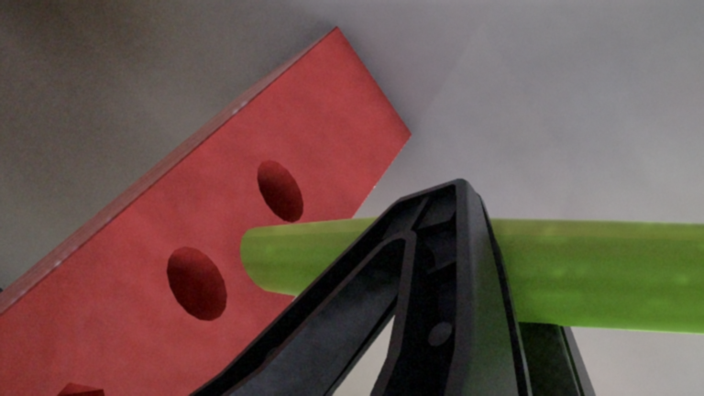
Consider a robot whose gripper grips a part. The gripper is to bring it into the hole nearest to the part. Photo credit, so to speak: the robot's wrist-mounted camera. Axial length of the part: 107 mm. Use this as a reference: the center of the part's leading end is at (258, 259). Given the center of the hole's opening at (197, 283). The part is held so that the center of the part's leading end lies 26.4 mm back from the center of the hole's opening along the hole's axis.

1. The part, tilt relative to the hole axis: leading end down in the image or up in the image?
up

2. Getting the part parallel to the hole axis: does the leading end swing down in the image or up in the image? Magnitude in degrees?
10.1° down

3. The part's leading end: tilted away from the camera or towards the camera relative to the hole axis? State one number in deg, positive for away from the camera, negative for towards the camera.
11.6

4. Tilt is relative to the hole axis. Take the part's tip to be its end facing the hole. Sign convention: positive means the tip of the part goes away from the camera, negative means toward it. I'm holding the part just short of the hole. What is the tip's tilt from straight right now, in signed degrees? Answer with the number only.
11.6
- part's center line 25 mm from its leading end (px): (319, 262)
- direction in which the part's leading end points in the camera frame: [-0.60, 0.06, 0.80]
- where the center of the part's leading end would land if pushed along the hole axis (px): (197, 280)
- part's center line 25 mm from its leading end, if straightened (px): (332, 234)
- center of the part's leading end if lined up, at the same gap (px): (258, 262)
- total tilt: 15.3°
